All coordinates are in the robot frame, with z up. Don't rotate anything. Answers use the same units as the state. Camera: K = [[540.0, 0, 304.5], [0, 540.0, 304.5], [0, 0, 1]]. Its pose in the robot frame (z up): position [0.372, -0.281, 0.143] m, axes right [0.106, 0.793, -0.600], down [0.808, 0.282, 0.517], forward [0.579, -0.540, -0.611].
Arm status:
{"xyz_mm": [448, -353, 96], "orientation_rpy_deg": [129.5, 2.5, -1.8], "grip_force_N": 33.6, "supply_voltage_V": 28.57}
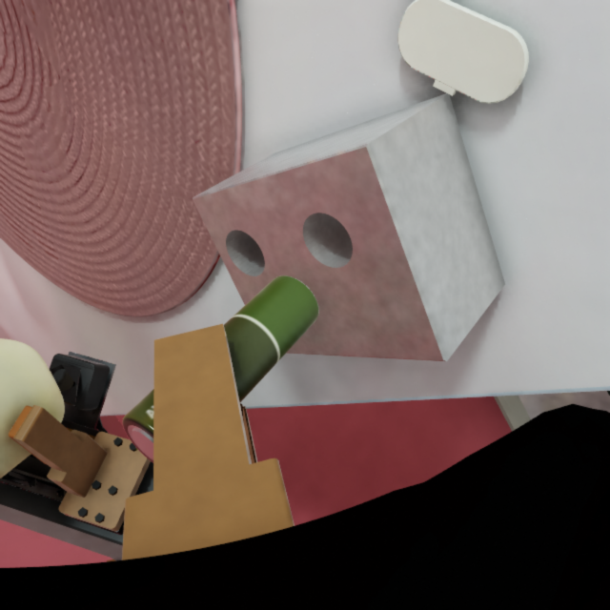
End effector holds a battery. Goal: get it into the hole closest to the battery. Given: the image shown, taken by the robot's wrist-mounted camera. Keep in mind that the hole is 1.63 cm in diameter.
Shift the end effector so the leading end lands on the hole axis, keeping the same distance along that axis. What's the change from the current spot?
[-3, -6, 0]

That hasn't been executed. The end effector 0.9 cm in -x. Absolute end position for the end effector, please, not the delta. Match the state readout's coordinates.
[439, -353, 96]
